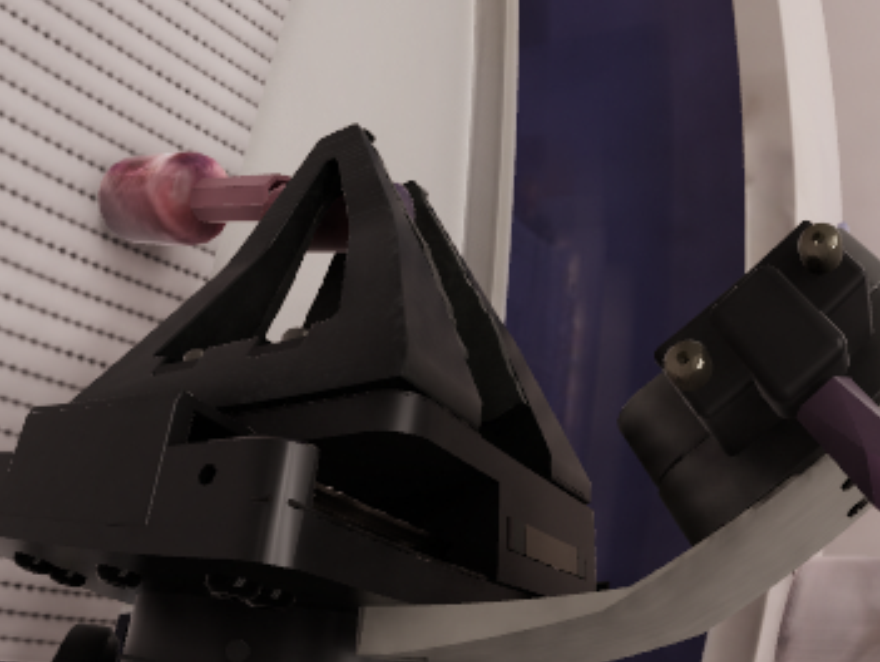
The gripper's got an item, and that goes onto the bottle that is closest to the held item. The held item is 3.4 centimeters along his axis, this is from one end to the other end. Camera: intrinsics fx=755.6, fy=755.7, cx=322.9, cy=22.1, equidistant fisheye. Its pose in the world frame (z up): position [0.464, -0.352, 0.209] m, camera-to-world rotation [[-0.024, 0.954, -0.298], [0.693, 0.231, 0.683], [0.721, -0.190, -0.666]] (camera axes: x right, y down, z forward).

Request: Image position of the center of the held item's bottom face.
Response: (283, 219)

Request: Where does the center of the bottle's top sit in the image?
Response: (281, 197)

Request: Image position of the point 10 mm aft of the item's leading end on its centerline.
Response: (314, 218)

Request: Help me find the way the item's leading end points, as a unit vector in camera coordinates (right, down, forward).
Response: [-0.73, 0.19, 0.66]

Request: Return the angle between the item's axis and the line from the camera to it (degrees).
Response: 44

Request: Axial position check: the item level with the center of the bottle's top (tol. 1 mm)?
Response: No

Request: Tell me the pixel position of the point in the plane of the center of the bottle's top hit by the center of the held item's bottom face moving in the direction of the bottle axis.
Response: (271, 219)

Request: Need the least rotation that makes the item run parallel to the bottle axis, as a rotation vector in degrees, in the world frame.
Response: [1, 0, 0]

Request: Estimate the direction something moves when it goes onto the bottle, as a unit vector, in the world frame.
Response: [0.00, 0.00, -1.00]

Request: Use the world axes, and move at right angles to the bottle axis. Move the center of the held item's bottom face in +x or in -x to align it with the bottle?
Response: -x

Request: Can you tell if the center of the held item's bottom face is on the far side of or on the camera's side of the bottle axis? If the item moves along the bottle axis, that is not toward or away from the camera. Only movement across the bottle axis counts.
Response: Camera's side

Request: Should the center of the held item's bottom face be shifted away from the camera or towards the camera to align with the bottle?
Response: Away

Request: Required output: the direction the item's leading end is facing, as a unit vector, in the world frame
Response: [0.00, -0.01, -1.00]

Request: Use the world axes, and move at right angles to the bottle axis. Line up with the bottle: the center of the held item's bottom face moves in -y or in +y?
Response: +y

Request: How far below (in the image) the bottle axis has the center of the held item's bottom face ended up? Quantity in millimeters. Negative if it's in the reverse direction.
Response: 5.1

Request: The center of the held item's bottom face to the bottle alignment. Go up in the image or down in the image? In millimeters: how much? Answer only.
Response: 5.1 mm up

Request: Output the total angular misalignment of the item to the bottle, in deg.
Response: 1
